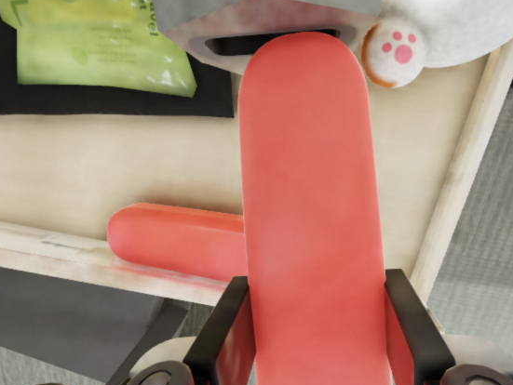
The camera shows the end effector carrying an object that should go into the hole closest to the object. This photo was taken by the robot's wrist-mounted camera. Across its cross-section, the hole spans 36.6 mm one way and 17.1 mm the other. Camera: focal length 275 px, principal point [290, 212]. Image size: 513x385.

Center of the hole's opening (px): [273, 44]
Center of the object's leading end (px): [297, 41]
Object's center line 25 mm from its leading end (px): [304, 135]
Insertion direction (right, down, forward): [-0.06, -0.96, -0.28]
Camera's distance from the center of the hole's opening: 9.1 cm
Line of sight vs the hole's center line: 74°

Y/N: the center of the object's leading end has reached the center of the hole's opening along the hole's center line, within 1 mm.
Yes
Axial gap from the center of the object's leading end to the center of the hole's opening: 0.5 mm
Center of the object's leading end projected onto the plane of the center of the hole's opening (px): [297, 39]

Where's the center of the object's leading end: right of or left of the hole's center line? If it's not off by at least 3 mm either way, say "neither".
Right

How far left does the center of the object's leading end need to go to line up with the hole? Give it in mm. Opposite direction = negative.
+6.7

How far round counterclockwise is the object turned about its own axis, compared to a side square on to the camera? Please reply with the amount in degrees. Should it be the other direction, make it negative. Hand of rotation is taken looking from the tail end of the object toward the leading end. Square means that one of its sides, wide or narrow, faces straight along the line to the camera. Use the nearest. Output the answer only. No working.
+5

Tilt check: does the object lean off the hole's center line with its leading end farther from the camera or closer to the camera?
Farther

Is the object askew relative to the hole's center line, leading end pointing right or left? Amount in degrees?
1° left

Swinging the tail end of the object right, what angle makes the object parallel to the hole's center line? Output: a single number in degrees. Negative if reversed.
-1

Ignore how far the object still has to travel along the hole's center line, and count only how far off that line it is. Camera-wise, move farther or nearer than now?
Farther

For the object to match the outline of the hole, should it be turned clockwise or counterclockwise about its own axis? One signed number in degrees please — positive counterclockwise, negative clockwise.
-6

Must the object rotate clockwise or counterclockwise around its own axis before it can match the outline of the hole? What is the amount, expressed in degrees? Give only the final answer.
6° clockwise
